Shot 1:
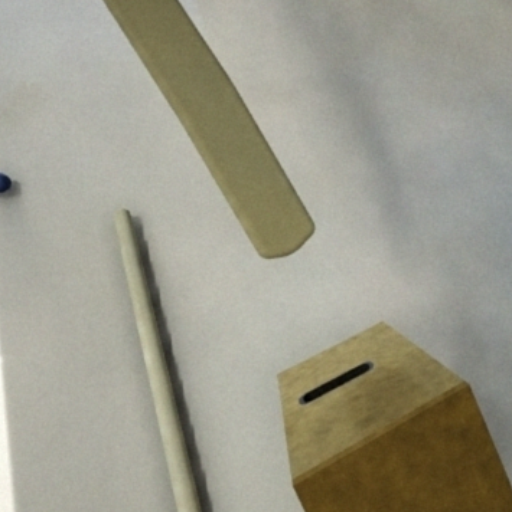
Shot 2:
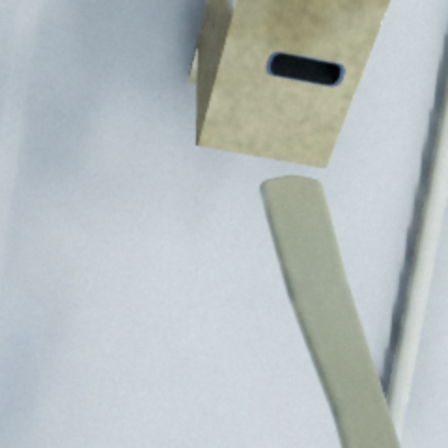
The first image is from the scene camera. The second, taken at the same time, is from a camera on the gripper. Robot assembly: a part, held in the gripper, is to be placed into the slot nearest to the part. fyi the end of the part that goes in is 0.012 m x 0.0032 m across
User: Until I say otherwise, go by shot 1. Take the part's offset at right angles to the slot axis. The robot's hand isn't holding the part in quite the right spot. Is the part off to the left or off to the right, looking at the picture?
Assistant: It's off to the right.
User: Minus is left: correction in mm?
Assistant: -2.8 mm
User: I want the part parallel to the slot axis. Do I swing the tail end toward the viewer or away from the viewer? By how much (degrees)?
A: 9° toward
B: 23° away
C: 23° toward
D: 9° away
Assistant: D
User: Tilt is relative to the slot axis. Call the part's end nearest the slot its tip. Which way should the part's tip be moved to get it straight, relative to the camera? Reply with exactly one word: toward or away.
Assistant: toward
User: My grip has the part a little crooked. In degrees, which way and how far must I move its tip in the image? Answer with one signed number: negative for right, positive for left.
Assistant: 5°
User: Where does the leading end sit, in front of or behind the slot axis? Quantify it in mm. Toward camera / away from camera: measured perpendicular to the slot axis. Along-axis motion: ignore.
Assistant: behind, 3.5 mm
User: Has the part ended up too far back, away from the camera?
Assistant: Yes
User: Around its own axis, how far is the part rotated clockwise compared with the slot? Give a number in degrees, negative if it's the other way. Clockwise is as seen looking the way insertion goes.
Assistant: -8
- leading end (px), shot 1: [294, 252]
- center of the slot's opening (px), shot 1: [336, 382]
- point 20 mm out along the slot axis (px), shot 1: [293, 286]
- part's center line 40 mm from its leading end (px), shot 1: [180, 44]
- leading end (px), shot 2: [288, 179]
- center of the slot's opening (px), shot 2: [305, 69]
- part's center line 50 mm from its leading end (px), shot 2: [331, 369]
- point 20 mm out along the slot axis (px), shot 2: [308, 146]
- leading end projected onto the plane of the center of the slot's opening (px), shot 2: [286, 81]
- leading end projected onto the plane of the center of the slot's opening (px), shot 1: [347, 369]
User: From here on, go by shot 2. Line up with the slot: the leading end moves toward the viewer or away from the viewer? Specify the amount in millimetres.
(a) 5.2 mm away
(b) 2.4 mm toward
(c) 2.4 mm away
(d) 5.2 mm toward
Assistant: b
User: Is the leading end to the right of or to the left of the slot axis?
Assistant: left
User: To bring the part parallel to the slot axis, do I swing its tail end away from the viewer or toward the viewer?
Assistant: away
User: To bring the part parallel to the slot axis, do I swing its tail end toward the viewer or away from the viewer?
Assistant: away
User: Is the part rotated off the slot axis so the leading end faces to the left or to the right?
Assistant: left
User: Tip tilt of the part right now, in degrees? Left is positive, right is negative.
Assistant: +7°
